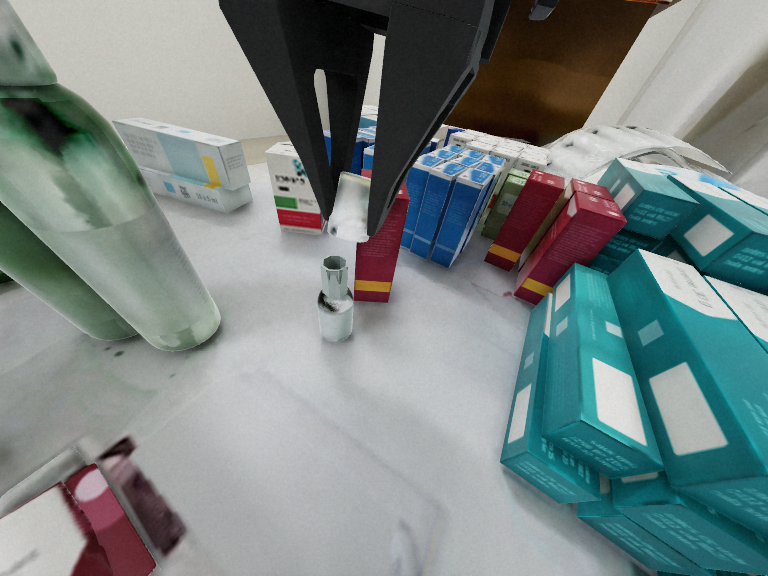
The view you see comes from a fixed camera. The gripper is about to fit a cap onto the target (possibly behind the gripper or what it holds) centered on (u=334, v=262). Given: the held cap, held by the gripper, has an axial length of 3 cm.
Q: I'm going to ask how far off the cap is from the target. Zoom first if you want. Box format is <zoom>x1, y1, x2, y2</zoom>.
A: <zoom>290, 160, 480, 350</zoom>
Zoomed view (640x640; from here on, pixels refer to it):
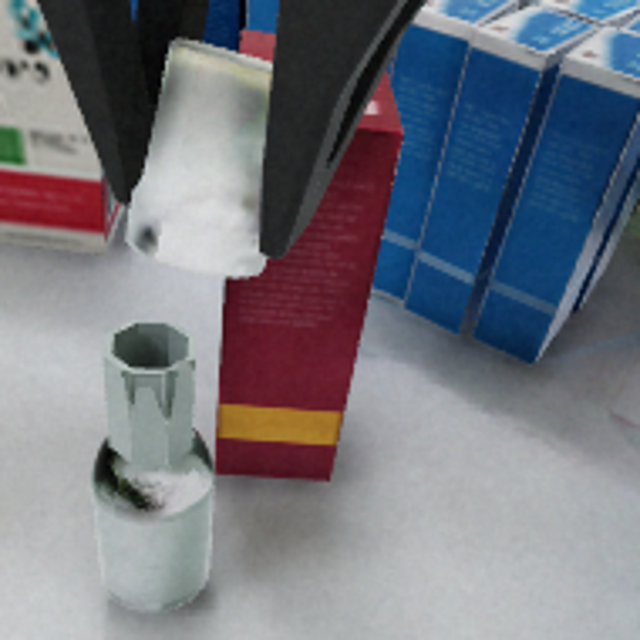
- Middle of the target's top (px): (150, 345)
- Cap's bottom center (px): (196, 254)
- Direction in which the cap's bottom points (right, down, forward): [-0.27, 0.85, 0.46]
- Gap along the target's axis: 22.3 mm
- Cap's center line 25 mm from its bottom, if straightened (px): (200, 96)
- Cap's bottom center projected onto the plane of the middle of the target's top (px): (193, 361)
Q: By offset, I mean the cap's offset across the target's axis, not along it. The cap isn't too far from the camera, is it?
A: No, it isn't.
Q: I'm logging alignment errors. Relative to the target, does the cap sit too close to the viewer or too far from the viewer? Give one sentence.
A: It sits too close to the viewer.
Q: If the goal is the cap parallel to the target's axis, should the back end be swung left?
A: Yes
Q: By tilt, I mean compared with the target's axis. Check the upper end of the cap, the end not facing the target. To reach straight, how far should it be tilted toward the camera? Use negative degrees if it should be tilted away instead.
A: 14°
